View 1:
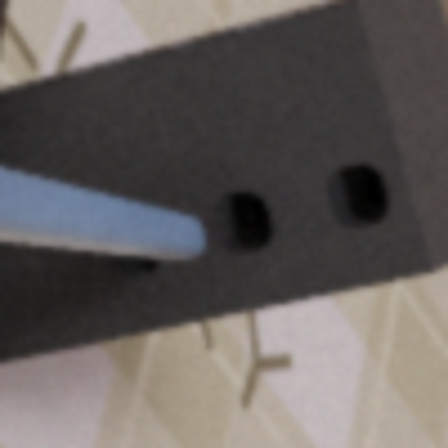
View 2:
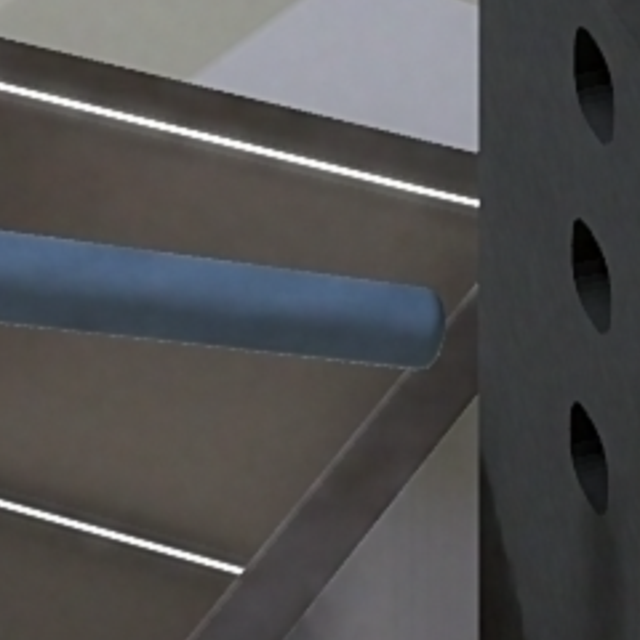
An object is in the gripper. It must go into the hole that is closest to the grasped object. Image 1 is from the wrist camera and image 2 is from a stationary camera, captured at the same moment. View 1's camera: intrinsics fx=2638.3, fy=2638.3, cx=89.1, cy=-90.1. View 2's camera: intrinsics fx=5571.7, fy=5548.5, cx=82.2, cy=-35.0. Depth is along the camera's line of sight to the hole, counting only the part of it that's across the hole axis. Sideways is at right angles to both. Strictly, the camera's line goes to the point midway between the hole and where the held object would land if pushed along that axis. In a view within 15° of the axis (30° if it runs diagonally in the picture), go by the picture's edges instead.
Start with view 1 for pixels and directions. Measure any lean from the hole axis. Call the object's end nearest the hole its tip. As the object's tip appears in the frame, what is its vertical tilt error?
Tip tilted down

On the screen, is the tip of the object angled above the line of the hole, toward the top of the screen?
No

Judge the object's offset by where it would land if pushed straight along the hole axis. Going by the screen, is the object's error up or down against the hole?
The error is up on the screen.

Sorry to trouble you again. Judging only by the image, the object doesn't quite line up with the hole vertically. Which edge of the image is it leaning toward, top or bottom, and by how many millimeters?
Top, 1.2 mm

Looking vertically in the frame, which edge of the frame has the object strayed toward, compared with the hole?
The top edge

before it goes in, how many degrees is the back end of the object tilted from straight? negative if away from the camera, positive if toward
+16.5°

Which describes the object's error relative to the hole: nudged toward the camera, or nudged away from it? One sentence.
It's nudged away from the camera.
